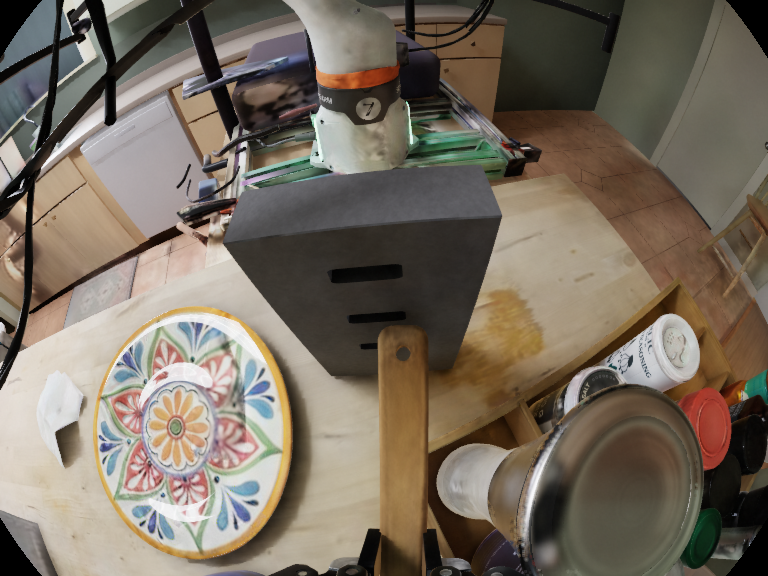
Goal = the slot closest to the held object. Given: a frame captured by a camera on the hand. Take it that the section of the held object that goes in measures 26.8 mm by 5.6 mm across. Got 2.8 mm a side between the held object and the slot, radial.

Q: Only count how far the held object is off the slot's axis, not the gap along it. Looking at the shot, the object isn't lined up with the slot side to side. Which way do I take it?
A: Left
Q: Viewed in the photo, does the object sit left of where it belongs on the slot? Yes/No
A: No
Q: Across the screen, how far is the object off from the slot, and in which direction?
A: 14.2 mm to the right
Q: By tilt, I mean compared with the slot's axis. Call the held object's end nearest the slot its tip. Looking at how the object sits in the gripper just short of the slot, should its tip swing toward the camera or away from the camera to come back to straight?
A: Its tip should swing 7.9° away from the camera.
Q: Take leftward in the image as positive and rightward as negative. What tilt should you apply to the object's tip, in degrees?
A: 2.9°
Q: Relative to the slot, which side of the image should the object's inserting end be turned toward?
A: Left
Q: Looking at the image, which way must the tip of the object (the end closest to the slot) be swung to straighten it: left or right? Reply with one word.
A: left
